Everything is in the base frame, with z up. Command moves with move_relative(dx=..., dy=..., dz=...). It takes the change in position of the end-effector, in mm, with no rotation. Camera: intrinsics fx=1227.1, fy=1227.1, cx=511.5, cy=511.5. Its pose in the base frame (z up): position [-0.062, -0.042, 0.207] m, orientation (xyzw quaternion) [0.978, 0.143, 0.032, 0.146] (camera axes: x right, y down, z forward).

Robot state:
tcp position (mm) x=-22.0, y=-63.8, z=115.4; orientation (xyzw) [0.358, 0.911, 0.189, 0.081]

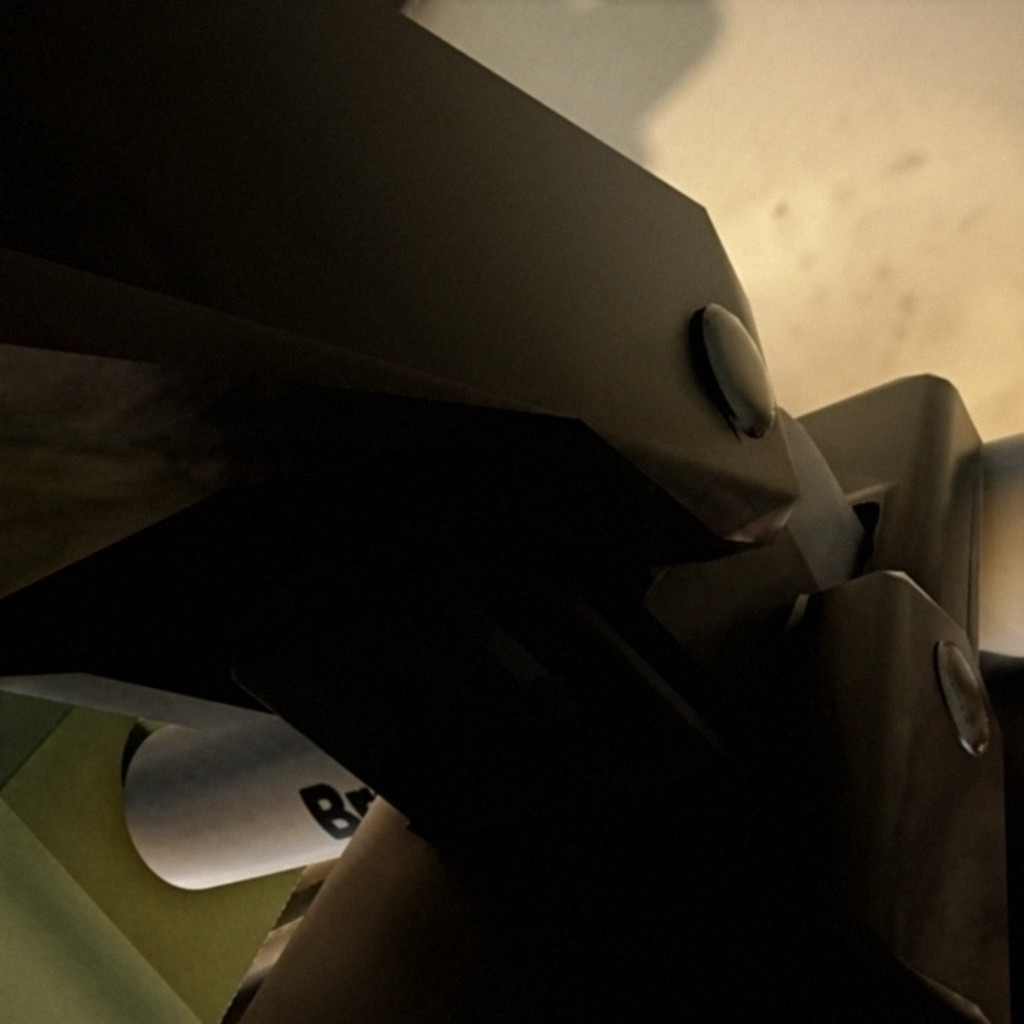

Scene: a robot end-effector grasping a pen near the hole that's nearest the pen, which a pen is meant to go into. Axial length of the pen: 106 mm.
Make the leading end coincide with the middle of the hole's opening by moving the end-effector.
move_relative(dx=-2.2, dy=-4.0, dz=-11.0)
